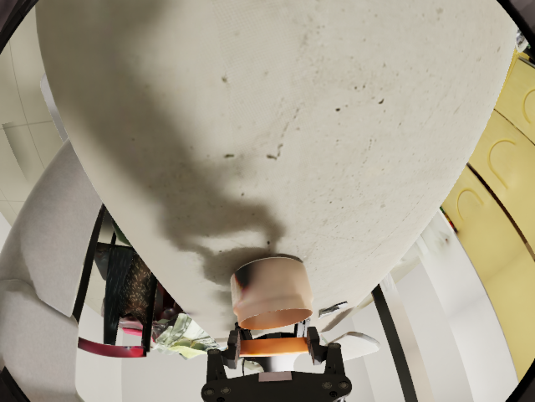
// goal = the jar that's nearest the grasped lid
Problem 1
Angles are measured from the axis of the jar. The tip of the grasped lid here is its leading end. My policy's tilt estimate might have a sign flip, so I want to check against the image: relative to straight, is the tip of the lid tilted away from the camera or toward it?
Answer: The tip is tilted toward the camera.
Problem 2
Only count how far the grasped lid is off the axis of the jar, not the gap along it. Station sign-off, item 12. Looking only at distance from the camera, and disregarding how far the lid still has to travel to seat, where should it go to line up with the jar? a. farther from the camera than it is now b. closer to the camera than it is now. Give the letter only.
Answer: a
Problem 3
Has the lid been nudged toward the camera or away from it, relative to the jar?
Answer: Toward it
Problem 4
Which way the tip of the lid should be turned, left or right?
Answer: It should be turned to the left.
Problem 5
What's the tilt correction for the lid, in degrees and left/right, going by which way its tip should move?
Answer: 6° left
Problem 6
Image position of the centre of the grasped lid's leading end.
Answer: [273, 342]
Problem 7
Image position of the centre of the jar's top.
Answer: [276, 320]
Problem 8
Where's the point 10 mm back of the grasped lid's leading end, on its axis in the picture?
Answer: [274, 351]
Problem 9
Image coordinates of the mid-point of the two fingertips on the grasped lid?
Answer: [273, 339]
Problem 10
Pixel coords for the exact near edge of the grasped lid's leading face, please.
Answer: [271, 338]
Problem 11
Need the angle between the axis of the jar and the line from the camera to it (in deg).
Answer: 76 deg
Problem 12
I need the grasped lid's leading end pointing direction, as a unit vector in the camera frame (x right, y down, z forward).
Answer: [-0.05, -0.79, 0.61]
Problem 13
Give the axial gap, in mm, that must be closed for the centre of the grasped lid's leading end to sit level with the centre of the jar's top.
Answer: 26.6 mm
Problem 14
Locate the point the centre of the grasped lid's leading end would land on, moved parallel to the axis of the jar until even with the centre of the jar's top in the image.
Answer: [269, 317]
